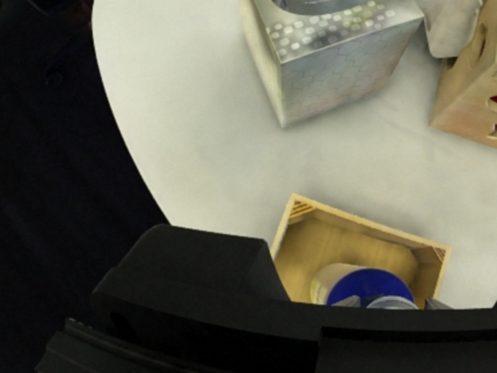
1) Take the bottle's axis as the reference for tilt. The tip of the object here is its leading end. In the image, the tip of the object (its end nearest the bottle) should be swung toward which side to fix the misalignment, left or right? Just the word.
left
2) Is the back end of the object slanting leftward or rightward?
It slants leftward.
